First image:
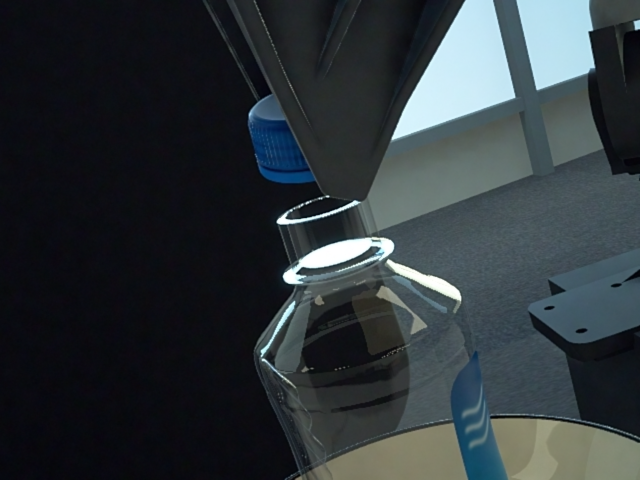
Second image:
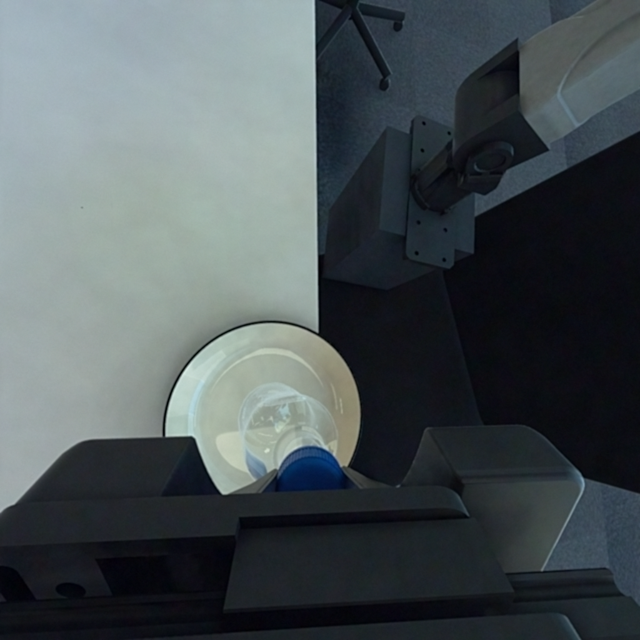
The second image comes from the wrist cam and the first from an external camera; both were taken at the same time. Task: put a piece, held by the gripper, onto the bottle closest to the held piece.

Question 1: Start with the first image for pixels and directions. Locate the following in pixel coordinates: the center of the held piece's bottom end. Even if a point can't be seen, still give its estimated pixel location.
(316, 156)

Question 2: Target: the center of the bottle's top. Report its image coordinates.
(321, 206)

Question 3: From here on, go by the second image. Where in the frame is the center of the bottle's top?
(307, 464)

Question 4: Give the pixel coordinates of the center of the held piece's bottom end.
(309, 479)

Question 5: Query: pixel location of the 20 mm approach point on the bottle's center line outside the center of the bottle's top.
(318, 479)

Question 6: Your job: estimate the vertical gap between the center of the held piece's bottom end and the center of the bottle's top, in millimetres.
14.2

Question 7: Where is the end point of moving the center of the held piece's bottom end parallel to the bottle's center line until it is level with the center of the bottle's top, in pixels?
(302, 468)

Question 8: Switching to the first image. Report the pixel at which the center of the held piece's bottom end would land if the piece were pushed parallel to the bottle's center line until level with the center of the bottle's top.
(330, 205)

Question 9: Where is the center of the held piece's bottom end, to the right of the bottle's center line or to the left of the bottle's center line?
right

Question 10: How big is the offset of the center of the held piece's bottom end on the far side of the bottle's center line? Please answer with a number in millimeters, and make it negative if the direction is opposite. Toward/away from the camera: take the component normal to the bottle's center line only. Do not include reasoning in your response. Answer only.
-2.2

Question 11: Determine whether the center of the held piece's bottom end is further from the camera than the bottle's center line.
no

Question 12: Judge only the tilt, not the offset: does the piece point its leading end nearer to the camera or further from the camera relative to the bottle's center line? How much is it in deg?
14° further

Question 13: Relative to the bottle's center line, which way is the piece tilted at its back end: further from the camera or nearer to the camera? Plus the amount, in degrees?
14° nearer

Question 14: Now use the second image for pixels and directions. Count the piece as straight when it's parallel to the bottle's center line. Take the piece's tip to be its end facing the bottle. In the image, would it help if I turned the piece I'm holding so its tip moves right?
No

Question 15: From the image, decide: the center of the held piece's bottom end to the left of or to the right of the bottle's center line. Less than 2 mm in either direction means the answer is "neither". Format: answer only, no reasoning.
left

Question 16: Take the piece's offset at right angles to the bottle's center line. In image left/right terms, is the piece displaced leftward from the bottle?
Yes
